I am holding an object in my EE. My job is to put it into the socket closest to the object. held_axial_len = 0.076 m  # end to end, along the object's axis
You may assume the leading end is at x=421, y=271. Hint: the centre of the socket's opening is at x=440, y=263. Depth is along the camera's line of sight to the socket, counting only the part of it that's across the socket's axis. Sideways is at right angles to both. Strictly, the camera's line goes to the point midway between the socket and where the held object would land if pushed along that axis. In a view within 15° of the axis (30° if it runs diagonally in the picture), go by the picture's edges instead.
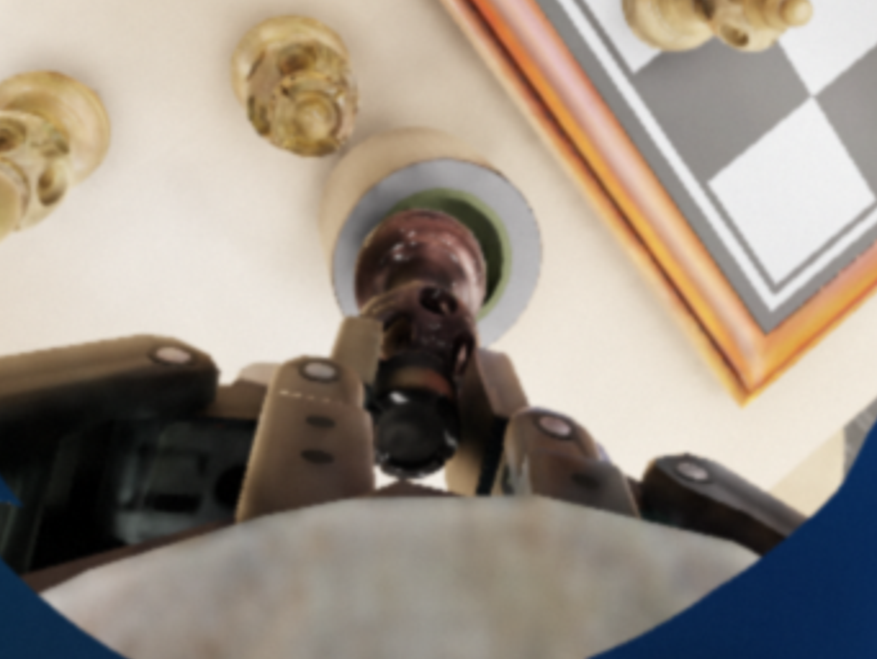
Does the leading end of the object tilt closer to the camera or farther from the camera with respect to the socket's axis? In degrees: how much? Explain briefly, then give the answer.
Leading end at x=421, y=271
50 mm back along its center line: x=417, y=357
If it were straight, that would be at x=468, y=357
The difference has a component of 25.0 px closer to the camera
At about 4.89 px/mm, that's 25.0 / 4.89 = 5.1 mm
Its back end leans asin(5.1 / 50) = 6° that way, so its leading end points farther from the camera
Final answer: farther, 6°
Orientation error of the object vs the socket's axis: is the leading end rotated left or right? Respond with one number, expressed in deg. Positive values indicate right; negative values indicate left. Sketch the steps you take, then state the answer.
Leading end at x=421, y=271
50 mm back along its center line: x=417, y=357
If it were straight, that would be at x=468, y=357
The difference has a component of 43.9 px left
At about 5.48 px/mm, that's 43.9 / 5.48 = 8.0 mm
Its back end leans asin(8.0 / 50) = 9° that way, so its leading end points right
Final answer: 9
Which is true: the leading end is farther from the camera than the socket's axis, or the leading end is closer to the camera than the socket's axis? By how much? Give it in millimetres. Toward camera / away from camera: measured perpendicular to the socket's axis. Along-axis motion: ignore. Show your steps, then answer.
Leading end at x=421, y=271, socket at x=440, y=263
Gap along the axis ≈ 5.7 mm
Pushed straight in, it lands at x=417, y=264
Its miss has a component of 11.4 px closer to the camera
Scale that way ≈ 3.89 px/mm
Offset = 11.4 / 3.89 = 2.9 mm
Final answer: closer, 2.9 mm
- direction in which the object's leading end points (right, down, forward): [-0.10, -0.15, 0.98]
